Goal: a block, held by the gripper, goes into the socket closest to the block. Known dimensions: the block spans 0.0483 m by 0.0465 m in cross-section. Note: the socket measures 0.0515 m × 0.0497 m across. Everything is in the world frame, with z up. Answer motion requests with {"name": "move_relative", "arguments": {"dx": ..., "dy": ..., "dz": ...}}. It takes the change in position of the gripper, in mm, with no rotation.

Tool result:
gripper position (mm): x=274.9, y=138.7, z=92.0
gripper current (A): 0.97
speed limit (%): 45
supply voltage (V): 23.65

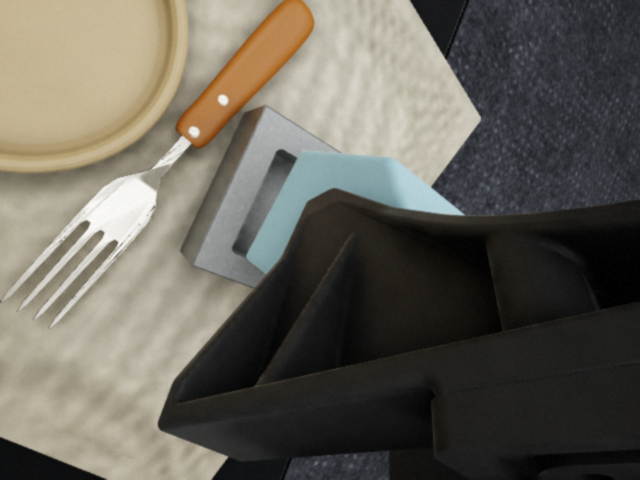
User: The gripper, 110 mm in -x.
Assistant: {"name": "move_relative", "arguments": {"dx": -110.0, "dy": 0.0, "dz": 0.0}}
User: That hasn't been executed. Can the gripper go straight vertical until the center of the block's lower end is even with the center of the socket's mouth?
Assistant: {"name": "move_relative", "arguments": {"dx": 0.0, "dy": 0.0, "dz": -24.4}}
